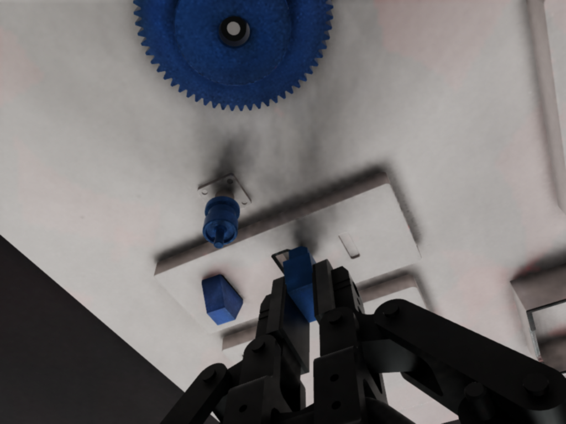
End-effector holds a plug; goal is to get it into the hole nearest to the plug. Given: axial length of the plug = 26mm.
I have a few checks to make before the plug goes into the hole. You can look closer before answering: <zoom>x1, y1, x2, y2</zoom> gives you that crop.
<zoom>260, 180, 390, 310</zoom>
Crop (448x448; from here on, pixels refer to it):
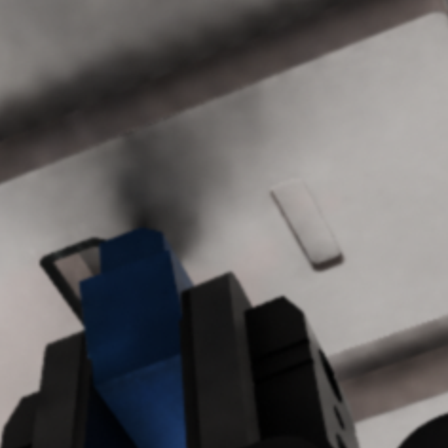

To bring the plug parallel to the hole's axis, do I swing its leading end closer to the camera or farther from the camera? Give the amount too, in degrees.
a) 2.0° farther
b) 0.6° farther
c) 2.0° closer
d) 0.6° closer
c

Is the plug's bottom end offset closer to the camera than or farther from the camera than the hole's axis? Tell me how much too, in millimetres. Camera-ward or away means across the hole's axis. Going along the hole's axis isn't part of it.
closer, 7.8 mm

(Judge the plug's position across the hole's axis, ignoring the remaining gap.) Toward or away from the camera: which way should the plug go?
Away from the camera

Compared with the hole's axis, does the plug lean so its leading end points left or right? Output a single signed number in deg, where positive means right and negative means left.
-1.9

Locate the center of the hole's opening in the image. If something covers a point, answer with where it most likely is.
(114, 294)

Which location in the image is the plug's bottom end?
(153, 275)

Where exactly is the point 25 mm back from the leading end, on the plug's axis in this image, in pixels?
(175, 418)

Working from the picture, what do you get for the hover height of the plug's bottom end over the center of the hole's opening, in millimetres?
5.0 mm

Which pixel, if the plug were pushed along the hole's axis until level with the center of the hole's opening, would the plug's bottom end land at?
(151, 249)
